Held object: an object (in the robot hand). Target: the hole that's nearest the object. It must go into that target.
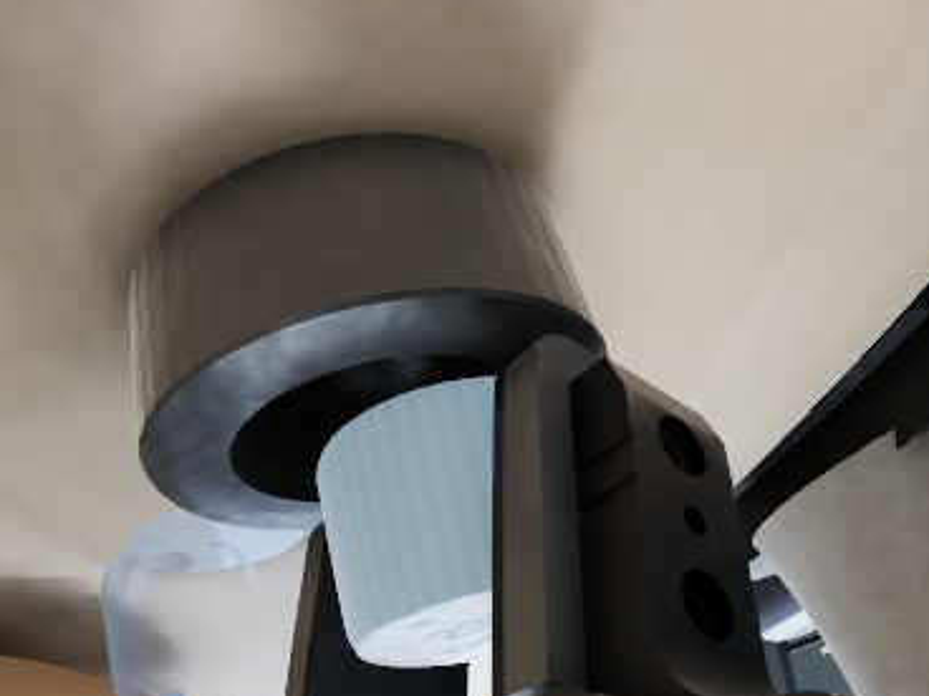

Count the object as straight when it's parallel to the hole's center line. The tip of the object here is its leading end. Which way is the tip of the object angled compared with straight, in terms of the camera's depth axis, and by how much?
Away from the camera, 3°
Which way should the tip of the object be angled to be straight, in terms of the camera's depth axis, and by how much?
Toward the camera, 3°
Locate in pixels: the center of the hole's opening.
(381, 438)
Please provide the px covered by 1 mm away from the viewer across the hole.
3.6
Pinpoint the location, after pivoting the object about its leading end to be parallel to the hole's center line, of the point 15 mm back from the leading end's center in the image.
(491, 567)
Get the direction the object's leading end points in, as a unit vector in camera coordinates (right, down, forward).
[-0.23, -0.82, 0.52]
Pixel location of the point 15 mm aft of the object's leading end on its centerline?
(483, 567)
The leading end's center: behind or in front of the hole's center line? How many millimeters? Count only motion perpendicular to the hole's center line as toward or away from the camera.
behind, 2.1 mm
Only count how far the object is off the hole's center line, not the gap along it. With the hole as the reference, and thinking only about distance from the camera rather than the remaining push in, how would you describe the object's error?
Further from the camera than the target
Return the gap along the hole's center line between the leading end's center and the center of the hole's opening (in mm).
3.0 mm
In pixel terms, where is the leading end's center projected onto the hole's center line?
(387, 461)
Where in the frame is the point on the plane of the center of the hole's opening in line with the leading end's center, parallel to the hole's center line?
(450, 428)
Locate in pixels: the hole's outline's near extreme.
(355, 364)
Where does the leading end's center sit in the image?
(456, 450)
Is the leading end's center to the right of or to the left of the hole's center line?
right
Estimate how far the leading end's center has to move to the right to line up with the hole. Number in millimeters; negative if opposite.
-8.3
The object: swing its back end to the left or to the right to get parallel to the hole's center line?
right
